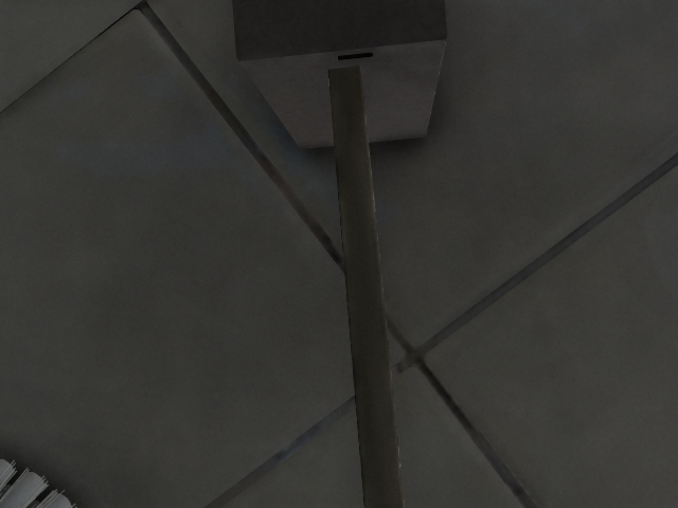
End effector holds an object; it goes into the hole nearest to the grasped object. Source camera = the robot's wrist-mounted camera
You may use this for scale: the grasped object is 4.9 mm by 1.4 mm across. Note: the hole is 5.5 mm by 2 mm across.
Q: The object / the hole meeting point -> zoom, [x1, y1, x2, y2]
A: [240, 0, 500, 260]
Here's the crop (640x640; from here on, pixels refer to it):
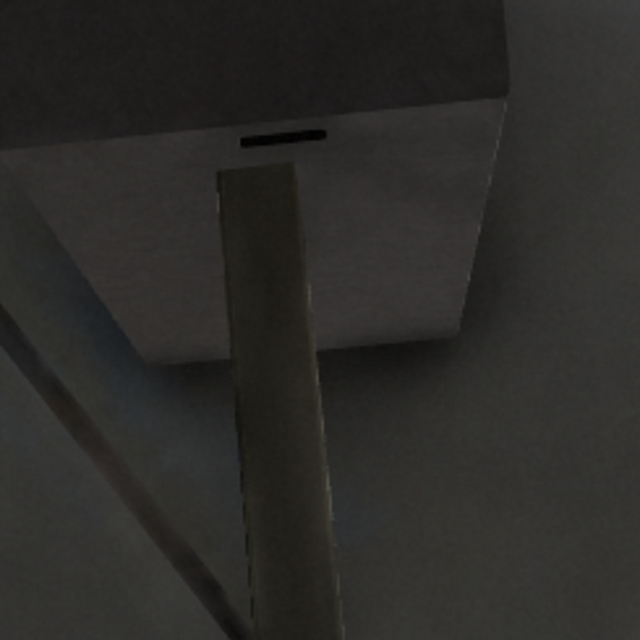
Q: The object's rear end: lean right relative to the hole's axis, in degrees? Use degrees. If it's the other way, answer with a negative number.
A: 1
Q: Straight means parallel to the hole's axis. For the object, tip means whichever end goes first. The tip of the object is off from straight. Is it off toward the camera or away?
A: away
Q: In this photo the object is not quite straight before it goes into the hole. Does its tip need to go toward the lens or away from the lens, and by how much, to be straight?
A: Toward the lens, 14°
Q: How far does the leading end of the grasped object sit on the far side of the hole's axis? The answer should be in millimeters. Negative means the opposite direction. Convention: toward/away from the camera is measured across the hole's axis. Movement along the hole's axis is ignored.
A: -4.2
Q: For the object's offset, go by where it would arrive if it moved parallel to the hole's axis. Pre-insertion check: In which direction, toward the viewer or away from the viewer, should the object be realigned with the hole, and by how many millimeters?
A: Away from the viewer, 4.2 mm
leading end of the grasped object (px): (256, 171)
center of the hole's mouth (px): (282, 138)
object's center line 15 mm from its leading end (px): (277, 402)
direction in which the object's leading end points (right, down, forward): [-0.08, -0.95, 0.29]
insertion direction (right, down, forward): [-0.08, -1.00, 0.05]
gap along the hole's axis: 3.3 mm
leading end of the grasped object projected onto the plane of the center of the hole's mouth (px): (252, 117)
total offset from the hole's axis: 4.6 mm
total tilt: 14°
